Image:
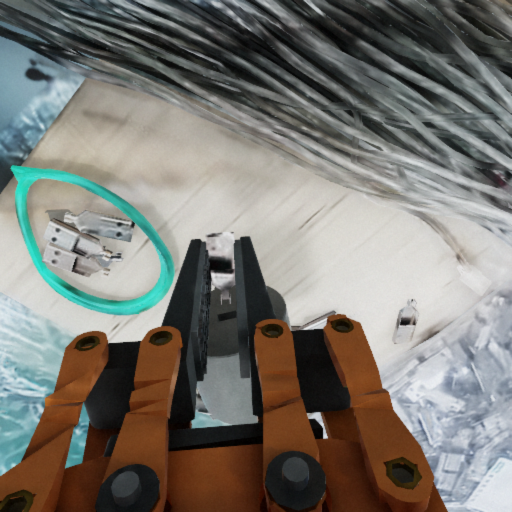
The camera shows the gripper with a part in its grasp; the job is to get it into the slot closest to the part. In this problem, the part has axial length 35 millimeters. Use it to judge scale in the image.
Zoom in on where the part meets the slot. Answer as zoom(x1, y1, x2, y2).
zoom(140, 210, 300, 370)
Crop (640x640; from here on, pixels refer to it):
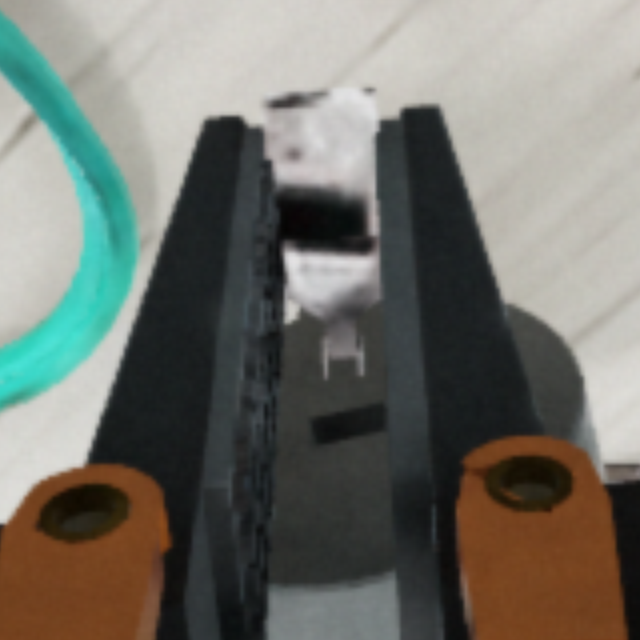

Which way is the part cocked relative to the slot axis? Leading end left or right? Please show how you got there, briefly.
Leading end at [343, 366]
30 mm back along its center line: [322, 140]
If it were straight, that would be at [272, 147]
The difference has a component of 49.9 px right
At about 9.3 px/mm, that's 49.9 / 9.3 = 5.4 mm
Its back end leans asin(5.4 / 30) = 10° that way, so its leading end points left
Answer: Left

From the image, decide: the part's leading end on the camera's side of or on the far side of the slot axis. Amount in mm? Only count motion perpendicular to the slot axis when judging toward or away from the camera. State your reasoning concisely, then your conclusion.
Leading end at [343, 366], slot at [360, 421]
Gap along the axis ≈ 9.8 mm
Pushed straight in, it lands at [364, 431]
Its miss has a component of 10.2 px towards the camera
Scale that way ≈ 4.96 px/mm
Offset = 10.2 / 4.96 = 2.1 mm
Answer: 2.1 mm to the camera's side

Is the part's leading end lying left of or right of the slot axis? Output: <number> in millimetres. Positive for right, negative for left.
+0.1
